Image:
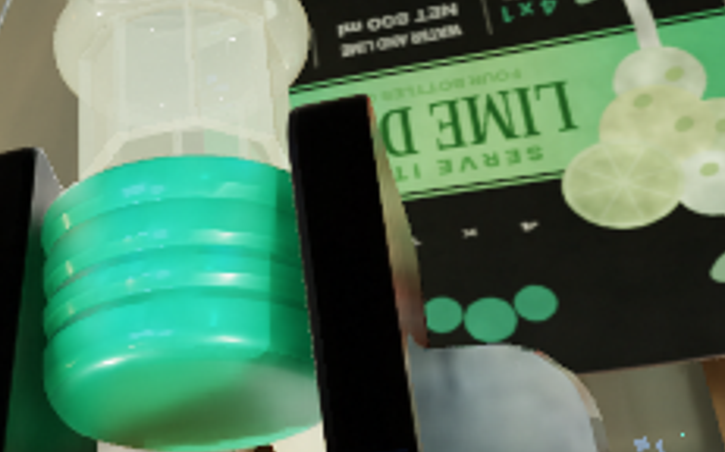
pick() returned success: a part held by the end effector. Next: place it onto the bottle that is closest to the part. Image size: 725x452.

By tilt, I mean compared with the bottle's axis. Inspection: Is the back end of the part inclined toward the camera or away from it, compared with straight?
The back end is inclined 7° away from the camera.

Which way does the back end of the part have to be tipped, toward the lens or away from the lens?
Toward the lens

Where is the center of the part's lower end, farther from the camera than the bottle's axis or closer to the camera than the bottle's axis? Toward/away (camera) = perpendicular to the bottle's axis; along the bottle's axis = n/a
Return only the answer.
closer
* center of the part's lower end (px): (185, 218)
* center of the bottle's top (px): (188, 180)
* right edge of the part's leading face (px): (331, 211)
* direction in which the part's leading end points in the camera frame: [0.00, -0.84, 0.54]
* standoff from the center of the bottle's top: 7 mm
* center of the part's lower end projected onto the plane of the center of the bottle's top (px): (182, 153)
